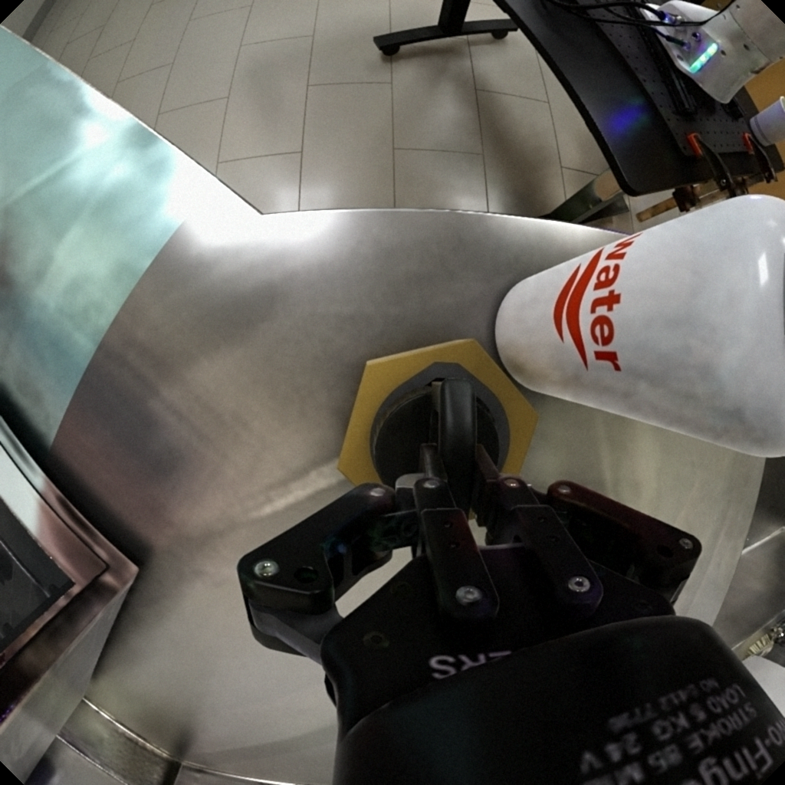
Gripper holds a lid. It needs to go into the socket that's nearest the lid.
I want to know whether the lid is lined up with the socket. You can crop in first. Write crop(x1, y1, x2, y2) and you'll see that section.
crop(330, 310, 560, 540)
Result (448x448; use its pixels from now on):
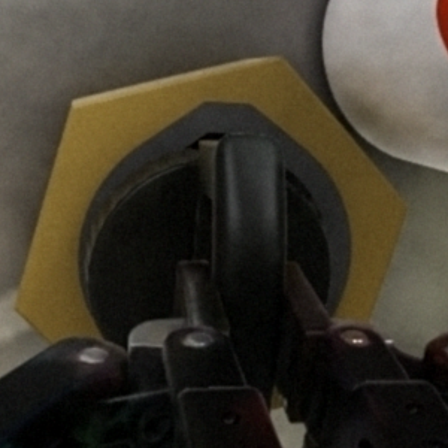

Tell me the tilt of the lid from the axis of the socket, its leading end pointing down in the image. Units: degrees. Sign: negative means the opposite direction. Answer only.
-1

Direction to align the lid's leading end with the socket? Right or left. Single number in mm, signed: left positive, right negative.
-7

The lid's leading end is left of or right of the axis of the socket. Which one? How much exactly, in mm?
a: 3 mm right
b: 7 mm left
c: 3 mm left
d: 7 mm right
b

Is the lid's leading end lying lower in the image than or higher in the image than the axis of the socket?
Higher

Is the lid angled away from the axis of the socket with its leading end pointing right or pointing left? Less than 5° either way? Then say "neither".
neither
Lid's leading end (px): [200, 262]
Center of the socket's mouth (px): [219, 259]
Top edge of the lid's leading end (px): [203, 146]
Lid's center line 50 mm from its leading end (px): [233, 318]
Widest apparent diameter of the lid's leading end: 229 px
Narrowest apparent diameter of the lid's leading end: 217 px
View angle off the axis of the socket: 18°
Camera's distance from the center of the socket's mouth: 22.4 cm
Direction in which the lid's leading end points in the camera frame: [-0.05, -0.13, 0.99]
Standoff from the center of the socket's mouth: 6 mm
